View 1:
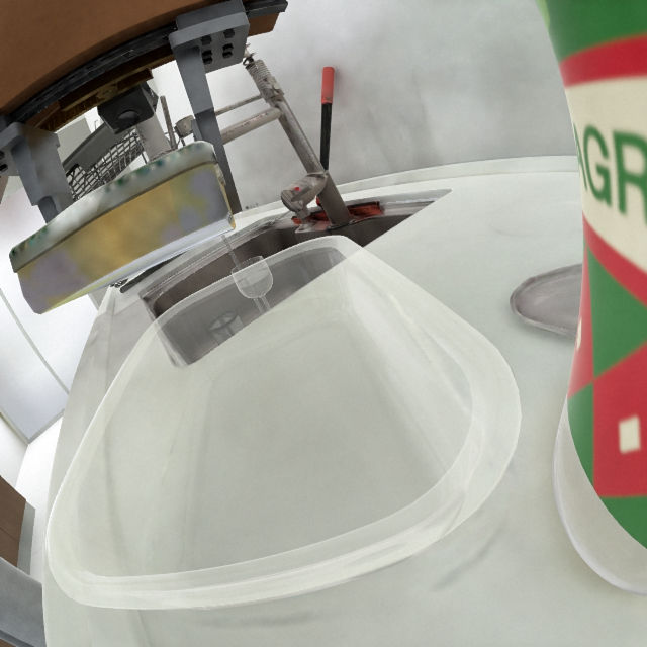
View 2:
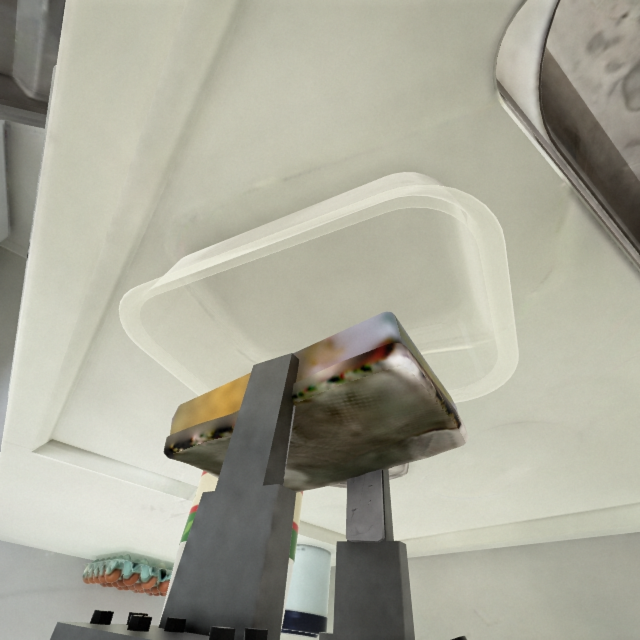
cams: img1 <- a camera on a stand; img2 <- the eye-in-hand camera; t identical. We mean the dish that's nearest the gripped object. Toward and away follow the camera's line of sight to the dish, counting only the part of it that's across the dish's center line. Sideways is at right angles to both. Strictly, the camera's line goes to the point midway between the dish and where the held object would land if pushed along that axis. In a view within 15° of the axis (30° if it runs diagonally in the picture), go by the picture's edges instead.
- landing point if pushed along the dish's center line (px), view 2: x=326, y=333
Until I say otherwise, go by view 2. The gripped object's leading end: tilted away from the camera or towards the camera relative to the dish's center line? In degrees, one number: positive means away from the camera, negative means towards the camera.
1
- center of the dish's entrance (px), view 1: x=226, y=336
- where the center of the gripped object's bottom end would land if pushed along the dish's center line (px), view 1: x=205, y=334
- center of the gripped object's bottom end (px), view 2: x=317, y=399
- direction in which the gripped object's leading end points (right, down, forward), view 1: [0.32, 0.89, 0.33]
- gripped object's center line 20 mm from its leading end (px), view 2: x=320, y=448
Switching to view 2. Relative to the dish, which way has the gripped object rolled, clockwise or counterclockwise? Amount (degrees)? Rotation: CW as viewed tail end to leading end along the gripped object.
counterclockwise, 6°
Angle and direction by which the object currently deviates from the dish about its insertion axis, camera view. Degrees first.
6° counterclockwise
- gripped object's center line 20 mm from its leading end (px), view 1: x=142, y=210
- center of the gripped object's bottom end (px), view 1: x=160, y=258
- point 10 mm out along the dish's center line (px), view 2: x=311, y=368
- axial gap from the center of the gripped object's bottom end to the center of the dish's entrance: 36 mm
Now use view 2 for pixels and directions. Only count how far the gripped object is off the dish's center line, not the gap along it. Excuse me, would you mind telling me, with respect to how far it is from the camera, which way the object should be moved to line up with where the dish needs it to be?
Farther from the camera
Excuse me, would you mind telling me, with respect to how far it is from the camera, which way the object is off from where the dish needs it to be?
Too near the camera
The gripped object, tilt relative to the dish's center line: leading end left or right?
left
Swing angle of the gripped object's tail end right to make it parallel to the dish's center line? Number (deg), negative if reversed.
-9
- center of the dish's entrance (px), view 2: x=314, y=352
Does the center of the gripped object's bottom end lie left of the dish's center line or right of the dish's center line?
right
